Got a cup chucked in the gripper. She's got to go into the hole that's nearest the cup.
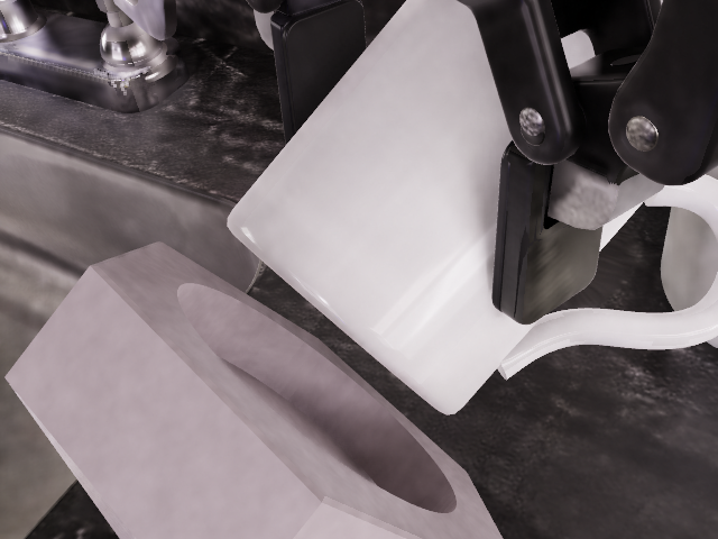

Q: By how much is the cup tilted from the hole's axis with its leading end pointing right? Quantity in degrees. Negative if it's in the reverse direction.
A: -2

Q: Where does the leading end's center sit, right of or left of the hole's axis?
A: Left

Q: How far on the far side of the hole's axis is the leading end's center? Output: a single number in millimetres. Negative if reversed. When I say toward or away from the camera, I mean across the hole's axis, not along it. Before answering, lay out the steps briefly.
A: Leading end at (335, 321), hole at (320, 390)
Gap along the axis ≈ 10.7 mm
Pushed straight in, it lands at (306, 358)
Its miss has a component of 15.5 px away from the camera
Scale that way ≈ 0.91 px/mm
Offset = 15.5 / 0.91 = 17.0 mm
So: 17.0

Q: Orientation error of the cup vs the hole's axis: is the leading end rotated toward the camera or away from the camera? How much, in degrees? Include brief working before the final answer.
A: If it were straight, the cup would be seen about 83° from end-on
It's seen about 89° from end-on
Its rear end leans 89 - 83 = 6° away from the camera, so its leading end points toward the camera
So: Toward, 6°

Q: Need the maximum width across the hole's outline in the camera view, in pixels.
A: 353 px

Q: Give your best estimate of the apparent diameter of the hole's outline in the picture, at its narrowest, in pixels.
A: 74 px

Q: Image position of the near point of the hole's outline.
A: (295, 428)

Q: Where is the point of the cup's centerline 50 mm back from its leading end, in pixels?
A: (478, 153)

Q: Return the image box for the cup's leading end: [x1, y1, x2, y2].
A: [222, 225, 448, 418]

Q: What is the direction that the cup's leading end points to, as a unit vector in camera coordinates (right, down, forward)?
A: [-0.65, 0.76, -0.06]
